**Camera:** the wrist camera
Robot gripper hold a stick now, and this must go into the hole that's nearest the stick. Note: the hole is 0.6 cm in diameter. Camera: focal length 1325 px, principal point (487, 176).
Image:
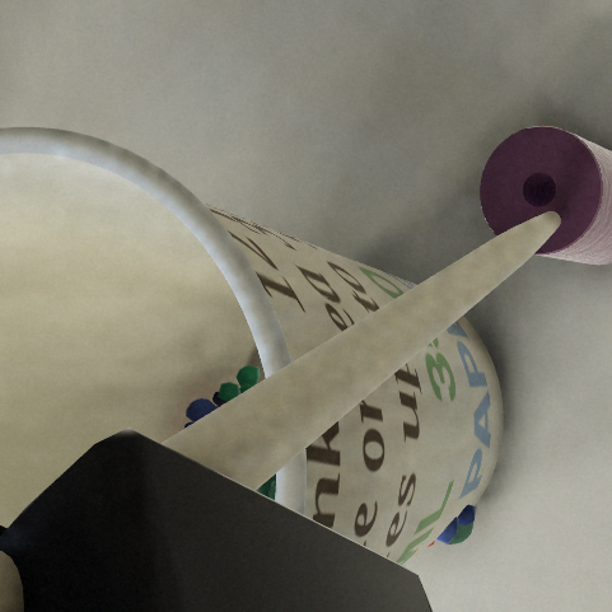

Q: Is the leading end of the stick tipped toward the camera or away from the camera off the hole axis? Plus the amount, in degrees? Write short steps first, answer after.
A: Leading end at (551, 220)
50 mm back along its center line: (505, 253)
If it were straight, that would be at (435, 191)
The difference has a component of 79.5 px toward the camera
At about 6.92 px/mm, that's 79.5 / 6.92 = 11.5 mm
Its tail end leans asin(11.5 / 50) = 13° that way, so its leading end points away from the camera
So: away, 13 degrees
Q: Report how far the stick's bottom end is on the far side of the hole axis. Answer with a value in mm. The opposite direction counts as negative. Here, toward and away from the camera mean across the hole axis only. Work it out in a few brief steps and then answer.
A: Leading end at (551, 220), hole at (539, 189)
Gap along the axis ≈ 3.2 mm
Pushed straight in, it lands at (557, 221)
Its miss has a component of 26.1 px toward the camera
Scale that way ≈ 5.47 px/mm
Offset = 26.1 / 5.47 = 4.8 mm
So: -4.8
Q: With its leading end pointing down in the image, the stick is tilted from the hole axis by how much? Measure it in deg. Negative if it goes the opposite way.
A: -6
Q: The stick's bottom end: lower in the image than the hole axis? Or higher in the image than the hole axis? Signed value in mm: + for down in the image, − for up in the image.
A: 4.5
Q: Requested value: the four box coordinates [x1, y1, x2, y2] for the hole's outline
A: [522, 172, 555, 207]
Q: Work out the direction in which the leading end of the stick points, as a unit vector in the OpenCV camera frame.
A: [0.17, -0.06, 0.98]
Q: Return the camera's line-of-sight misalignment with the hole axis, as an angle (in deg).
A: 20 degrees
